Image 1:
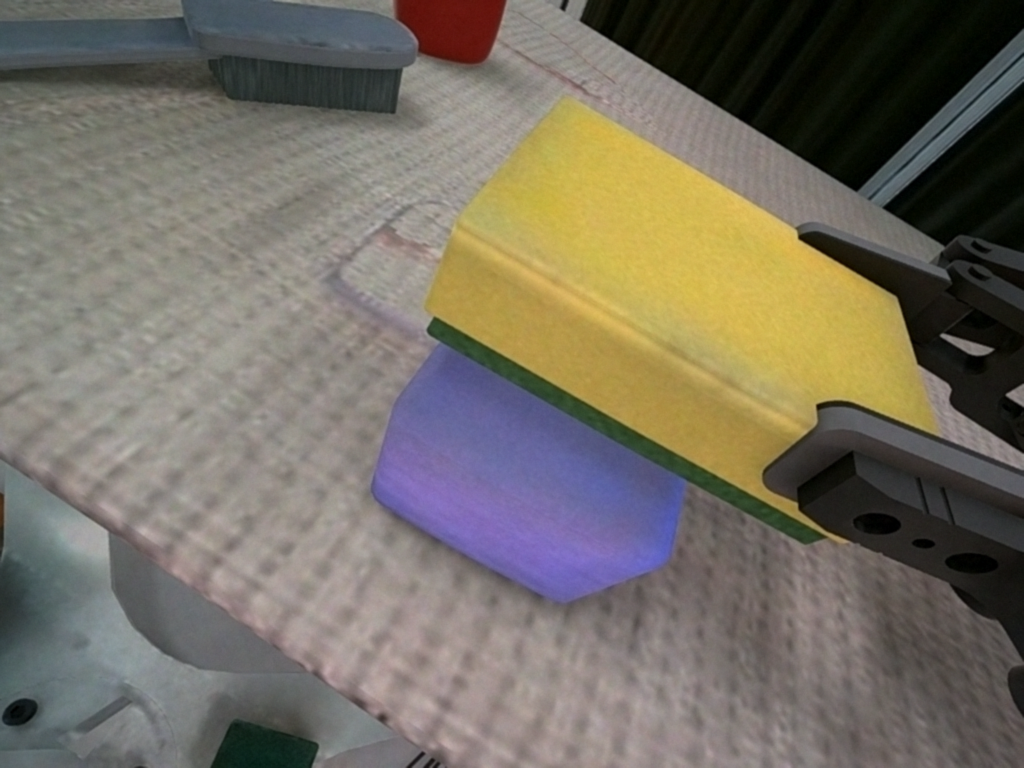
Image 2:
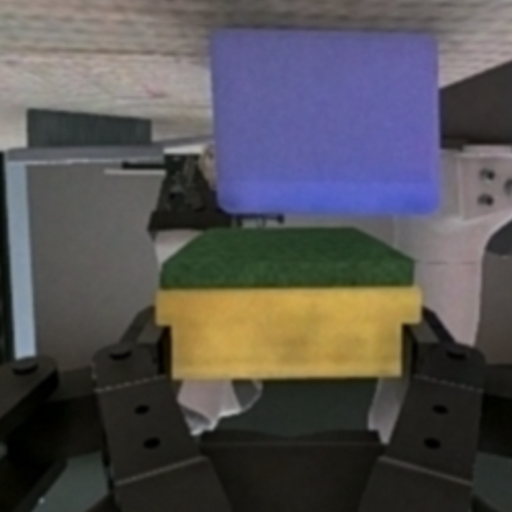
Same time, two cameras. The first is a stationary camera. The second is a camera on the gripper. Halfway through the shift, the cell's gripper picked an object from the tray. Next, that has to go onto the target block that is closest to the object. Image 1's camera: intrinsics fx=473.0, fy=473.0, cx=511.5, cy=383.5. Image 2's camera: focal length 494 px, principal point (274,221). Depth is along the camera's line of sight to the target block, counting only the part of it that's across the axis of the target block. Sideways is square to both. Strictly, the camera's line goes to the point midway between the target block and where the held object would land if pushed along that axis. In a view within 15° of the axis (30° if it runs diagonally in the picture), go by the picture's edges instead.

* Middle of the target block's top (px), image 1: (578,382)
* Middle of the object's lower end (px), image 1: (644,345)
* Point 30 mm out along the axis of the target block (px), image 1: (642,301)
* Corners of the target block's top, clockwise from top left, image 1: (514,252), (706,367), (671,571), (390,405)
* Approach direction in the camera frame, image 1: [-0.34, 0.56, 0.75]
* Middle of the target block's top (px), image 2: (319,209)
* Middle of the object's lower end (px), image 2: (283,239)
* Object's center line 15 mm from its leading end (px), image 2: (284,281)
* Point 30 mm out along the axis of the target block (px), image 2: (317,288)
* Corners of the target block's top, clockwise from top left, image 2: (230,203), (385,205), (445,217), (222,215)
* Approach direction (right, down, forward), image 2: [0.01, -1.00, -0.09]
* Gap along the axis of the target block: 10.3 mm
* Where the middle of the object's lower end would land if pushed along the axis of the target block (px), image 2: (283,210)
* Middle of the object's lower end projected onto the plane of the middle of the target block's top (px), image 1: (623,368)
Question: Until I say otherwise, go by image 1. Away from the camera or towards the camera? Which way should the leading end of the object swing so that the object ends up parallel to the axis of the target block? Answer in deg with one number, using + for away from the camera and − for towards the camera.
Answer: -1
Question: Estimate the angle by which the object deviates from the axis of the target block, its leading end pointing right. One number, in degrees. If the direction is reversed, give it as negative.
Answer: -1
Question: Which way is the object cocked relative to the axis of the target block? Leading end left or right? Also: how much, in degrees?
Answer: 1° left
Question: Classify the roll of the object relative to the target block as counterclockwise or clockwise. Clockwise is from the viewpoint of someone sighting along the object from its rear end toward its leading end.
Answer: Counterclockwise
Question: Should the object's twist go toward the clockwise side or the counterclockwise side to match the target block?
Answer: clockwise
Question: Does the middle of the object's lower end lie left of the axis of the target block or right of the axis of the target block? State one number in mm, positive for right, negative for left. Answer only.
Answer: +6.7
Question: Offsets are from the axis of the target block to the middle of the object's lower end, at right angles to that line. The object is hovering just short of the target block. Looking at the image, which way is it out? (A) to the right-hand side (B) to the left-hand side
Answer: A
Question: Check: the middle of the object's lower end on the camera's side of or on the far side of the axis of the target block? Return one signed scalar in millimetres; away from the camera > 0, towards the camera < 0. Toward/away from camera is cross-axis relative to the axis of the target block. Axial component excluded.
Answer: +15.8
